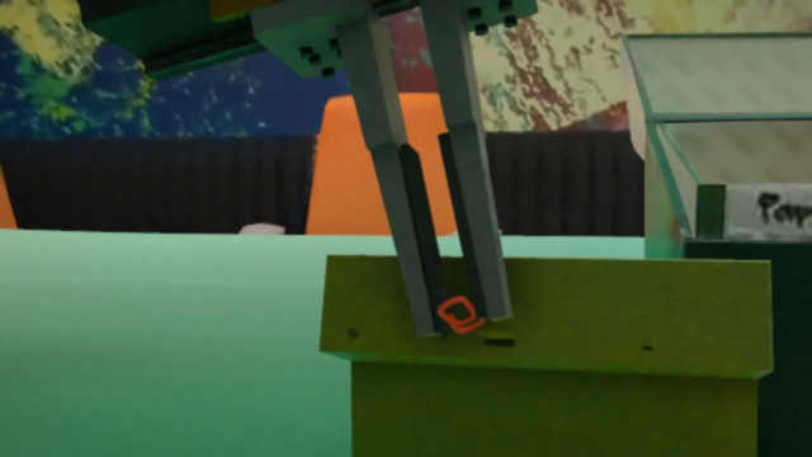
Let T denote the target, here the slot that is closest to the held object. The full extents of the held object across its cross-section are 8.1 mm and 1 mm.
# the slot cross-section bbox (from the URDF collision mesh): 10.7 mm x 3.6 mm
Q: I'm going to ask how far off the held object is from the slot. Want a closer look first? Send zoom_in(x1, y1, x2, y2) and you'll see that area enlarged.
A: zoom_in(430, 270, 560, 400)
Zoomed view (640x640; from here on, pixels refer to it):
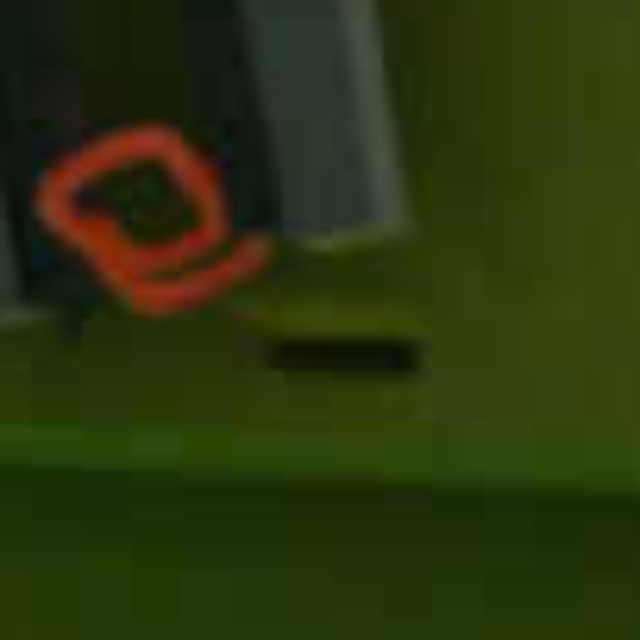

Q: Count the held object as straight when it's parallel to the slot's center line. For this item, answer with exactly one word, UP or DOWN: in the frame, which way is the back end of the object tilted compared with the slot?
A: UP

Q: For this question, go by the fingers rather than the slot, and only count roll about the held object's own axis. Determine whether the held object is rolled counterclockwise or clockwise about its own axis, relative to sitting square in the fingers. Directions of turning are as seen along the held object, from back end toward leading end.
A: Counterclockwise

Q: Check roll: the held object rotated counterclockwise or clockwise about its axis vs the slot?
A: Counterclockwise

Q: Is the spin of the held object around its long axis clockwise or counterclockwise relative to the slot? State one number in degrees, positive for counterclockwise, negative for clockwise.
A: 29

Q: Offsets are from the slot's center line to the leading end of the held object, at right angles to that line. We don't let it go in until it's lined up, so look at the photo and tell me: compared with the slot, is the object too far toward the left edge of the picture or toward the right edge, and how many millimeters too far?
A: Toward the left edge, 4.4 mm

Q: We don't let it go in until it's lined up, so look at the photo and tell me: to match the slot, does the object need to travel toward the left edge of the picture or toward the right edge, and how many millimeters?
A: Toward the right edge, 4.4 mm

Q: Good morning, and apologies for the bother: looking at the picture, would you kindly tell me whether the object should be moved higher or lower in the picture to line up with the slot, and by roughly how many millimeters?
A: Lower, by 2.3 mm

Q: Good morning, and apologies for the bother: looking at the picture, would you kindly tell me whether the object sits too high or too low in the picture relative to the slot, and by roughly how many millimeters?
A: Too high, by 2.3 mm
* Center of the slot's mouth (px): (319, 337)
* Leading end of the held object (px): (214, 282)
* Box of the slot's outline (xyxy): [216, 299, 422, 376]
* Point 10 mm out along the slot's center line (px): (289, 315)
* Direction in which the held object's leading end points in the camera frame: [0.25, 0.31, 0.92]

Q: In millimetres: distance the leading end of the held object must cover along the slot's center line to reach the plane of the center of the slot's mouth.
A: Can't tell exactly when looking along the axis: probably 0 to 18 mm. A side view would help.
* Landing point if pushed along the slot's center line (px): (233, 296)
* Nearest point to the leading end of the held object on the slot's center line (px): (302, 324)
